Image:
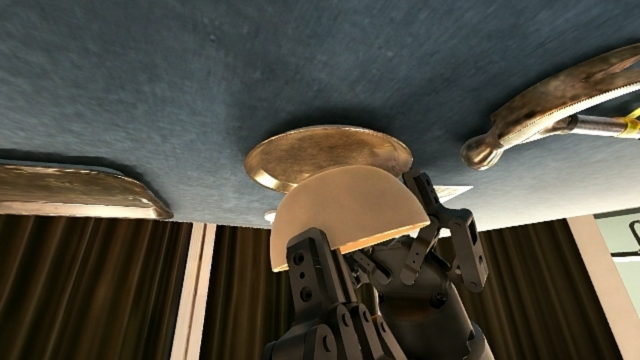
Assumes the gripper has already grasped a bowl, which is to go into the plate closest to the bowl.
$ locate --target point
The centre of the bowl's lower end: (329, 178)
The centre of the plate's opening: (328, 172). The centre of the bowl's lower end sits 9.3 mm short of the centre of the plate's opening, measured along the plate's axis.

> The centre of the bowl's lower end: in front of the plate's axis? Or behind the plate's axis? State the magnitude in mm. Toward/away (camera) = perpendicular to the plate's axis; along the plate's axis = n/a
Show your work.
Leading end at (329, 178), plate at (328, 172)
Gap along the axis ≈ 9.3 mm
Pushed straight in, it lands at (328, 168)
Its miss has a component of 4.4 px toward the viewer
Scale that way ≈ 0.48 px/mm
Offset = 4.4 / 0.48 = 9.2 mm
Final answer: 9.2 mm in front
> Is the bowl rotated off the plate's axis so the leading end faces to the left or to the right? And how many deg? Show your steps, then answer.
Leading end at (329, 178)
50 mm back along its center line: (348, 238)
If it were straight, that would be at (331, 241)
The difference has a component of 17.2 px to the right
At about 1.35 px/mm, that's 17.2 / 1.35 = 12.7 mm
Its back end leans asin(12.7 / 50) = 15° that way, so its leading end points to the left
Final answer: 15° left
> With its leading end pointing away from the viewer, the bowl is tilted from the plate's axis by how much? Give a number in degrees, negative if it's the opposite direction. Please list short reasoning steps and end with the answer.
If it were straight, the bowl would be seen about 68° from end-on
It's seen about 71° from end-on
Its back end leans 71 - 68 = 3° away from the viewer, so its leading end points toward the viewer
Final answer: -3
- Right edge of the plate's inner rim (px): (405, 169)
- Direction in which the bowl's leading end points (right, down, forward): [-0.28, -0.90, 0.33]
